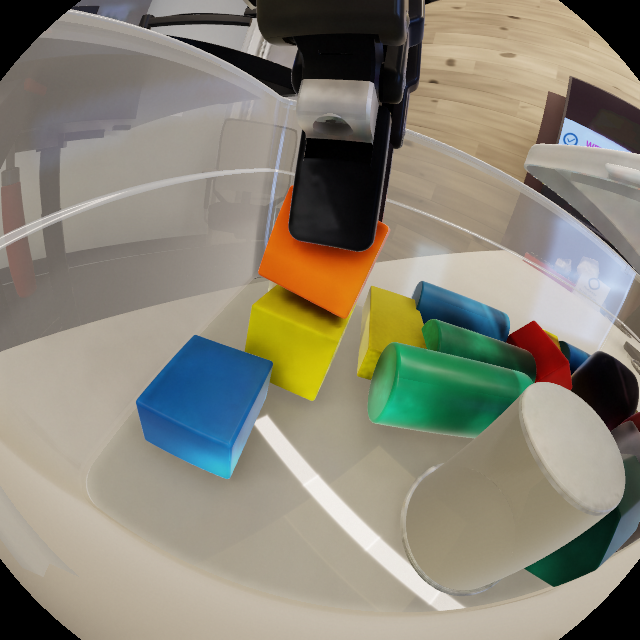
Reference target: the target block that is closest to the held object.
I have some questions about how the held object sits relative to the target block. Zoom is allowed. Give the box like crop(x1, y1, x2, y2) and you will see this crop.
crop(190, 190, 400, 400)
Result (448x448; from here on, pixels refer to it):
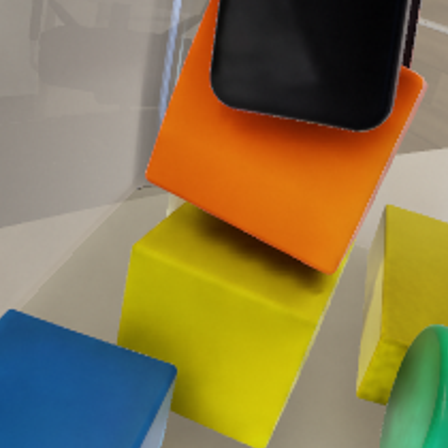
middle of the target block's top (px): (256, 236)
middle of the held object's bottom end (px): (263, 206)
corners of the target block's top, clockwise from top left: (128, 243), (211, 177), (359, 231), (318, 318)
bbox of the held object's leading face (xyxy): [140, 154, 360, 280]
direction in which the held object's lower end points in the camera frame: [-0.40, 0.83, 0.40]
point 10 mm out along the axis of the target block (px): (270, 181)
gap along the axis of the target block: 5.5 mm
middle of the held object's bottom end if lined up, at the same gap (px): (263, 206)
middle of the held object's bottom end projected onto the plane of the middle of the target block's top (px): (255, 236)
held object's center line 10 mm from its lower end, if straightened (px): (278, 149)
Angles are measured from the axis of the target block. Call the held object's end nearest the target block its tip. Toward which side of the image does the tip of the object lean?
Left
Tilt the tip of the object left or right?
Right
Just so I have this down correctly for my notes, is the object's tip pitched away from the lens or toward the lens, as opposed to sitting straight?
Toward
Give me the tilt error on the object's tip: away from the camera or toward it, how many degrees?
Toward the camera, 7.5°
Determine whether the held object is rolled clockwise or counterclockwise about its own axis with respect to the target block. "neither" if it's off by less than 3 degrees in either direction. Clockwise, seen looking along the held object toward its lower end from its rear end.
neither
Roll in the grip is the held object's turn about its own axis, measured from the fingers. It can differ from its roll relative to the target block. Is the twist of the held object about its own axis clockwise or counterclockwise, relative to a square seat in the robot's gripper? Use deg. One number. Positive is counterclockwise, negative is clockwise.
0.1
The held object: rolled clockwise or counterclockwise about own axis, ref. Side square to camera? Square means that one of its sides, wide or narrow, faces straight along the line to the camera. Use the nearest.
clockwise
